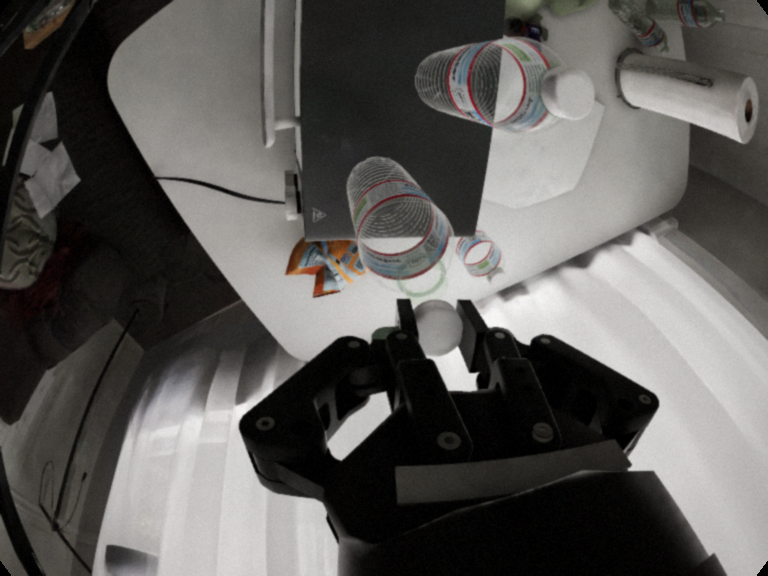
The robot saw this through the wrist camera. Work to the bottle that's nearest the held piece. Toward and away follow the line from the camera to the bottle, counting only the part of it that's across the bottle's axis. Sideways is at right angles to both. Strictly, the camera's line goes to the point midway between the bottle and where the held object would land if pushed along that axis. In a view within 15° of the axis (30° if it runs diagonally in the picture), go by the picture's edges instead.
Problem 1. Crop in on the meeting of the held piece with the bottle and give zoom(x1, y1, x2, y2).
zoom(370, 220, 510, 360)
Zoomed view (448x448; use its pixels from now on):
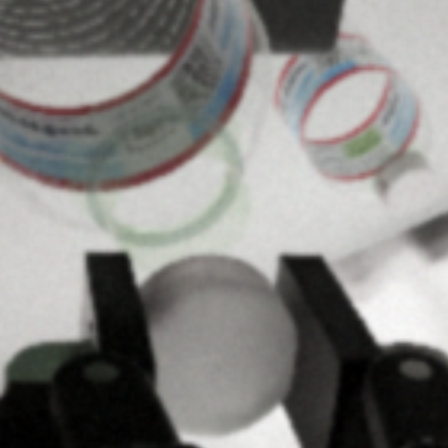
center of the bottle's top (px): [165, 182]
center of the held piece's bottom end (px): [203, 334]
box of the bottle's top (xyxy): [85, 110, 242, 247]
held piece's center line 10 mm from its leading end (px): [215, 360]
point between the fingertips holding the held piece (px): [199, 303]
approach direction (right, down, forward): [-0.15, -0.57, 0.81]
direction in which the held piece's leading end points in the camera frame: [-0.03, -0.28, 0.96]
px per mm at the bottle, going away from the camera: 4.7
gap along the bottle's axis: 25.6 mm
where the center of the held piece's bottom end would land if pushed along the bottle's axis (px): [165, 240]

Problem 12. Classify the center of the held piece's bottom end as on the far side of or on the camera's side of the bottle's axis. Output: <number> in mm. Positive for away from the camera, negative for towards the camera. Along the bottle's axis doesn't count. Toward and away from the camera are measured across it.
11.9

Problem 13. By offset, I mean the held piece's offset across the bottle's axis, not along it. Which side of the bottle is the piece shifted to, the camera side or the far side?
The far side, 11.9 mm.

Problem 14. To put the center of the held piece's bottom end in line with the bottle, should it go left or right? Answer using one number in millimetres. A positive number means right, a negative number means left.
4.2

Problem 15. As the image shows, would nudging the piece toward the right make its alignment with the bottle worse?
No

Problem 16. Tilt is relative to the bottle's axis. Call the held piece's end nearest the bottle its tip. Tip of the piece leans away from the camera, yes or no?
Yes

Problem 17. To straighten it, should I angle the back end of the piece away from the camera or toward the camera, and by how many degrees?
Away from the camera, 19.9 degrees
